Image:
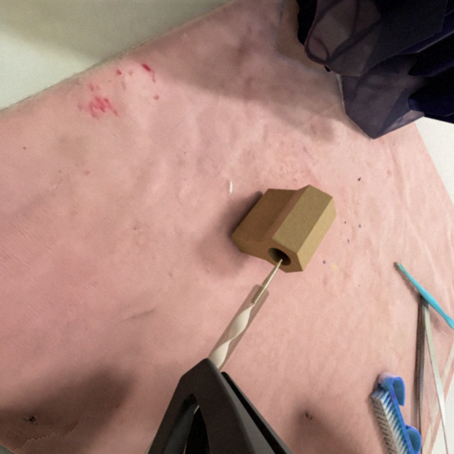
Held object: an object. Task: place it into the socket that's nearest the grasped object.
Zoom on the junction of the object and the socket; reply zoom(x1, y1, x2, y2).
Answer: zoom(260, 190, 360, 290)
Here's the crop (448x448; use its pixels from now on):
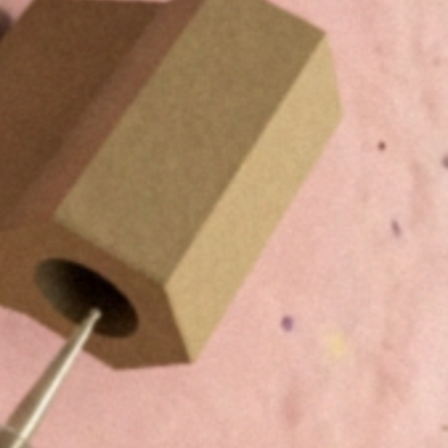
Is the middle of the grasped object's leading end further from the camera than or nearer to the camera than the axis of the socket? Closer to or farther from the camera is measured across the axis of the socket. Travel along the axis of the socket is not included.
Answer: Nearer
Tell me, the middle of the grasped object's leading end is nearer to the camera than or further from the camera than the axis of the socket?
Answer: Nearer
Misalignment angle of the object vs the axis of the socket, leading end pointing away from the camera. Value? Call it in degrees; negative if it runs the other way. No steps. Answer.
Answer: -6
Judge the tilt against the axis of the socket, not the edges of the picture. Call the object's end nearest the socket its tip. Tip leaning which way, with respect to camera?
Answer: Toward the camera.
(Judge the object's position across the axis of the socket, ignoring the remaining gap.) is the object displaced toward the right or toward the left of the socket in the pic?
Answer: toward the right
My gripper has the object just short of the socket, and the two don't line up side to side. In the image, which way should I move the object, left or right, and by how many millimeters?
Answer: Left, 1.6 mm
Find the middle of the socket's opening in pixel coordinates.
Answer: (85, 298)
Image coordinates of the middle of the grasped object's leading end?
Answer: (97, 309)
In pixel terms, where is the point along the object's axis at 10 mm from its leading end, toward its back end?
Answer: (46, 386)
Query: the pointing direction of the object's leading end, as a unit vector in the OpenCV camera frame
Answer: [0.57, -0.74, 0.36]
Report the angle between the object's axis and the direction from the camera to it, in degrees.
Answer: 68
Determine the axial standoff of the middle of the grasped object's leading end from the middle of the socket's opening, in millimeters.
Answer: 4.9
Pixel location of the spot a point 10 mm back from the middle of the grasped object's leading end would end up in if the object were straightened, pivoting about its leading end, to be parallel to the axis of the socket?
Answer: (48, 383)
